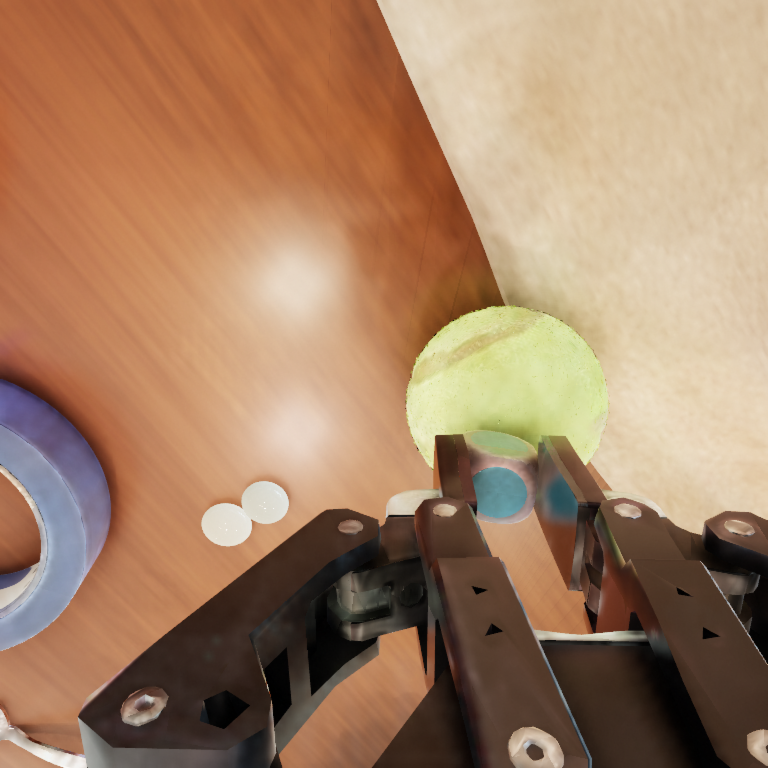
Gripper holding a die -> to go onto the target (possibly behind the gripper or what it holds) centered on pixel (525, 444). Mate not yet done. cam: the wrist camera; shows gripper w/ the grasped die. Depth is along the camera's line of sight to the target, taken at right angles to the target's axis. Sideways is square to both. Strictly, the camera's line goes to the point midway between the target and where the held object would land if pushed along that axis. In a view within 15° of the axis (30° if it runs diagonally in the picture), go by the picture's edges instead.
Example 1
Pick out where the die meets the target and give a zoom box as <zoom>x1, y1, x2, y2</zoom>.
<zoom>390, 380, 570, 560</zoom>
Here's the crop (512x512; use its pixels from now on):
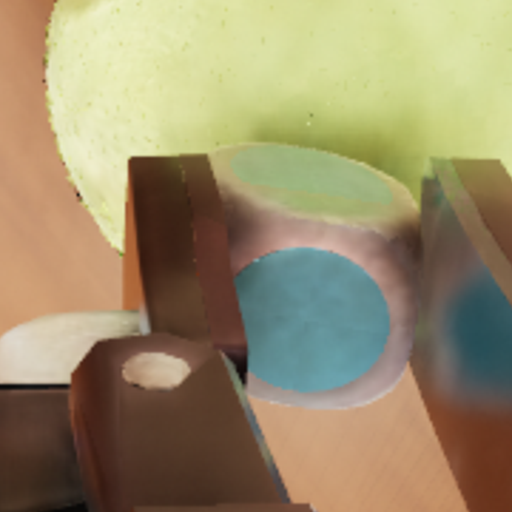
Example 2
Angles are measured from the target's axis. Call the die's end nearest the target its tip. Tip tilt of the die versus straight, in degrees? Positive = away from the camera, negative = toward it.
+6°
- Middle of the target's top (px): (385, 183)
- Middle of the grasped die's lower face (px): (284, 228)
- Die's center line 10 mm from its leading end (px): (299, 267)
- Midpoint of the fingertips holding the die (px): (303, 256)
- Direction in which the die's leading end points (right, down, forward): [0.02, -0.25, 0.97]
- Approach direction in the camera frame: [-0.01, -0.36, 0.93]
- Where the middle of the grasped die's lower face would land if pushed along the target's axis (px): (283, 223)
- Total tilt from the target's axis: 6°
